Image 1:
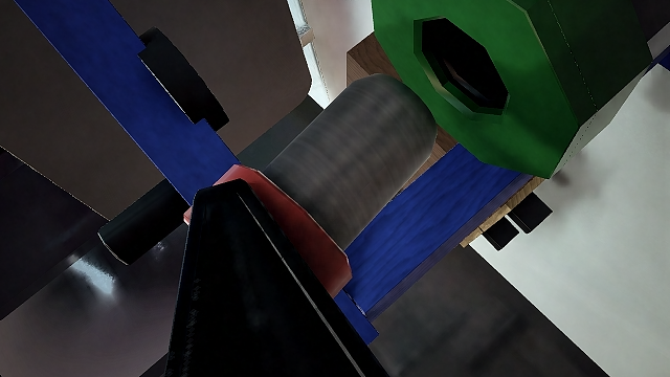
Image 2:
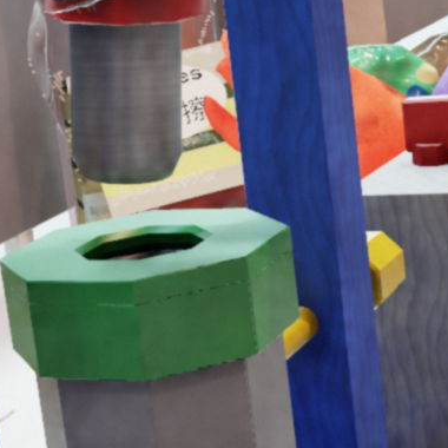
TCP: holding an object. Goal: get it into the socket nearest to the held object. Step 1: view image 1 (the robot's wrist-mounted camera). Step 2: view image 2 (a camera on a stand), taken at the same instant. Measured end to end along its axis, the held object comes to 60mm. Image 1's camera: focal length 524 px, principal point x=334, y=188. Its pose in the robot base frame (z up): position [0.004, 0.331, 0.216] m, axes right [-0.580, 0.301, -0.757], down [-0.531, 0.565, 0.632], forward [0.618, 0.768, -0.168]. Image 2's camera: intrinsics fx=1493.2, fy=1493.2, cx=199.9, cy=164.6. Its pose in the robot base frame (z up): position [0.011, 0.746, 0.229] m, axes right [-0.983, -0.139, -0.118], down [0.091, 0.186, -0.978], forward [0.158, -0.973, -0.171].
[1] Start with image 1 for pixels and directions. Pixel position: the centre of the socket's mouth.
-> x=457, y=72

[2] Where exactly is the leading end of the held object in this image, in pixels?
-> x=402, y=107

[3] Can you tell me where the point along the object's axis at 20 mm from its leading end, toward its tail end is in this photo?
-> x=345, y=166

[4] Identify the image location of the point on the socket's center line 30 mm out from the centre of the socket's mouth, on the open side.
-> x=363, y=150

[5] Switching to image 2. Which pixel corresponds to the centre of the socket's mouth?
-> x=142, y=243

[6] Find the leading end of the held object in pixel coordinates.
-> x=127, y=174

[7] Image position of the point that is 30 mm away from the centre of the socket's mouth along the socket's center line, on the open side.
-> x=126, y=113

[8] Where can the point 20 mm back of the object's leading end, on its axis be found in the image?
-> x=125, y=87

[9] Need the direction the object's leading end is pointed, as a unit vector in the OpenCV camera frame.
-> [0.00, 0.98, 0.22]

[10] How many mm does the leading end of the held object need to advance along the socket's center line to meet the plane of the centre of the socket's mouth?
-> 16 mm

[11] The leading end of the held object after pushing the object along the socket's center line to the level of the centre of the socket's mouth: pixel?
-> x=136, y=243

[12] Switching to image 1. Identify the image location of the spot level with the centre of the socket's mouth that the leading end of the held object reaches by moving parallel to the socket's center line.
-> x=452, y=66

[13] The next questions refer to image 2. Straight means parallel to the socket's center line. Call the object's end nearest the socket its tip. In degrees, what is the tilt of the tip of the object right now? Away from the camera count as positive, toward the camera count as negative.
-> +3.0°

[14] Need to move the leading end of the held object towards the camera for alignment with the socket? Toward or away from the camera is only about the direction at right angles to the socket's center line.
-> Yes

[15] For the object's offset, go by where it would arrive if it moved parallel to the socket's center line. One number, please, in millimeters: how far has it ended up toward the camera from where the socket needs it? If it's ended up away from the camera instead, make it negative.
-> -1 mm

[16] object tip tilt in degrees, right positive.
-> -6.4

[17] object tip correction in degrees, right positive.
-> 6.4

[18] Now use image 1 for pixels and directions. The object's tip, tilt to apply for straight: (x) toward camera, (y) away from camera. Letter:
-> x

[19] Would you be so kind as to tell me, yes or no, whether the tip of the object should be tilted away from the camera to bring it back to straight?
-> No

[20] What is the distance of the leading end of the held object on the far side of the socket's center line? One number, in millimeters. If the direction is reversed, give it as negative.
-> 0
